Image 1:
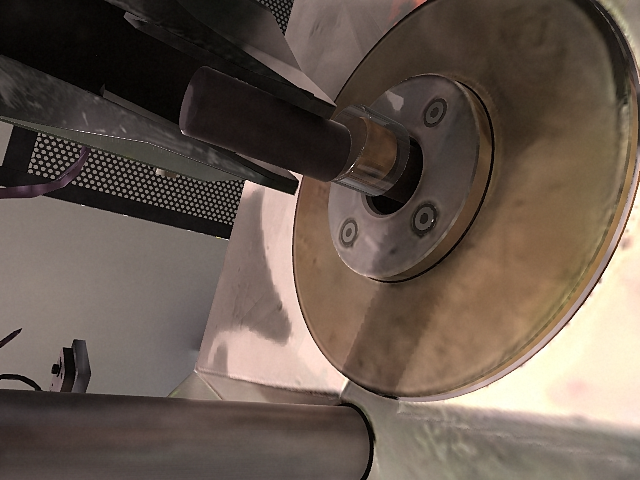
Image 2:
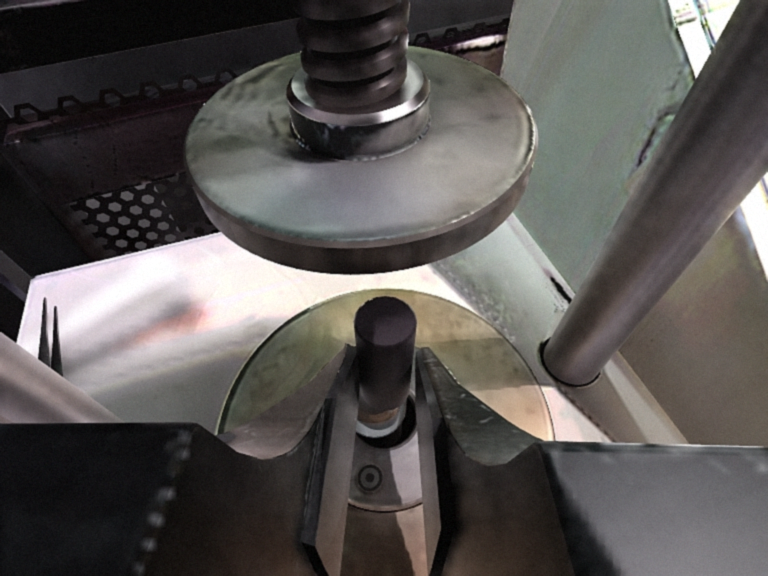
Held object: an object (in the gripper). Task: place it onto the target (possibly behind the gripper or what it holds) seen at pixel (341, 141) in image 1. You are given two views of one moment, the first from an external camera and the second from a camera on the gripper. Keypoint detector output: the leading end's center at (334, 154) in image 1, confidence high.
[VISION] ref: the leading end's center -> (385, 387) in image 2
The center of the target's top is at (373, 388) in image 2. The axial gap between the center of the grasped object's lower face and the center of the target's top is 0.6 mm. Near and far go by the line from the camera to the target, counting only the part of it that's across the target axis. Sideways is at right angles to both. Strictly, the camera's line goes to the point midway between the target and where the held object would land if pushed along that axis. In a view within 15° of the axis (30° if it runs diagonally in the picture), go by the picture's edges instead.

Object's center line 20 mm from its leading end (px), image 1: (276, 132)
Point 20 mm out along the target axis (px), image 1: (284, 116)
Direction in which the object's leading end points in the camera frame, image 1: [0.82, 0.21, 0.53]
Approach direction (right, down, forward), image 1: [0.81, 0.23, 0.54]
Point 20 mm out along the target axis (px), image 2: (370, 363)
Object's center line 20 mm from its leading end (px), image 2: (385, 361)
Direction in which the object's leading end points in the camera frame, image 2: [0.00, 0.61, 0.79]
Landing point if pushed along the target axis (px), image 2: (385, 388)
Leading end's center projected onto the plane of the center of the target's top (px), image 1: (335, 155)
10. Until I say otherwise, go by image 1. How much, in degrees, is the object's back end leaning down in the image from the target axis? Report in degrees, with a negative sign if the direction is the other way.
+1
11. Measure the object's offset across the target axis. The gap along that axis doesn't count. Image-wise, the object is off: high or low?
Low
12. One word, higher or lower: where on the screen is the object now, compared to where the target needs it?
lower
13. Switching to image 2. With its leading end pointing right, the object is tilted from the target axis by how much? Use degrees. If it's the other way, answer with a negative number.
-1
